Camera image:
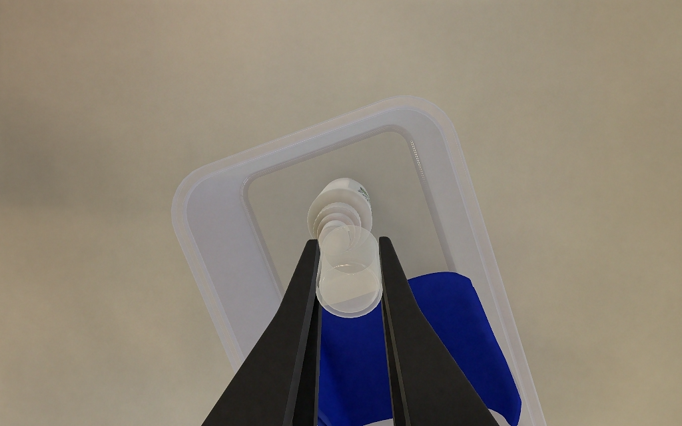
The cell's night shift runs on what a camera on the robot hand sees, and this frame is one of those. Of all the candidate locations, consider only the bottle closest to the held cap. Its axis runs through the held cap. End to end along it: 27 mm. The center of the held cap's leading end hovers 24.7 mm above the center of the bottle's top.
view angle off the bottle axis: 14°
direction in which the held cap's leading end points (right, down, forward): [0.03, -0.40, 0.92]

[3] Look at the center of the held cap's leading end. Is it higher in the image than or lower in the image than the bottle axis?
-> higher
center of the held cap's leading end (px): (350, 250)
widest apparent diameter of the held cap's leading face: 58 px
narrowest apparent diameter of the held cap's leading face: 50 px
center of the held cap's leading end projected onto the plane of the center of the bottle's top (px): (351, 235)

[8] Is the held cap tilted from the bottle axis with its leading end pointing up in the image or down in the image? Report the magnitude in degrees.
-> up, 14°

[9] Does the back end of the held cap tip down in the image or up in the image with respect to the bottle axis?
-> down
